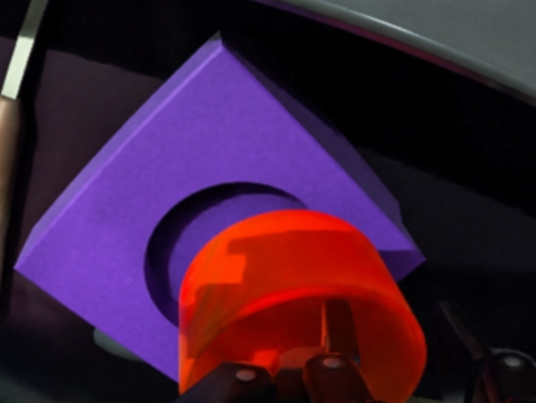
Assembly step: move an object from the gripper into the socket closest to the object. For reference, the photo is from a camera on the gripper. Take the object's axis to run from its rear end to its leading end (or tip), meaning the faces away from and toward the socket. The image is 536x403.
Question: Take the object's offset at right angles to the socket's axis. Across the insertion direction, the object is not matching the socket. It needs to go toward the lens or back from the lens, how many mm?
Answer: Back from the lens, 5.1 mm.

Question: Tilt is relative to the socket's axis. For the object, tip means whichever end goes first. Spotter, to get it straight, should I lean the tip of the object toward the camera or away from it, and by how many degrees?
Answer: Away from the camera, 7°

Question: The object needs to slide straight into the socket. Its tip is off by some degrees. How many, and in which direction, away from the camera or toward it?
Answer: 7 degrees, toward the camera.

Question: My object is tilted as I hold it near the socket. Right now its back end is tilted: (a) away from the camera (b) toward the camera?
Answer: a

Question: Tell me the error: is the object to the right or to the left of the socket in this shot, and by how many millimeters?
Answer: To the right, 11.4 millimeters

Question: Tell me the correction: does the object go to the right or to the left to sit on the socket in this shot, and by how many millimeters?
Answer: To the left, 11.4 millimeters
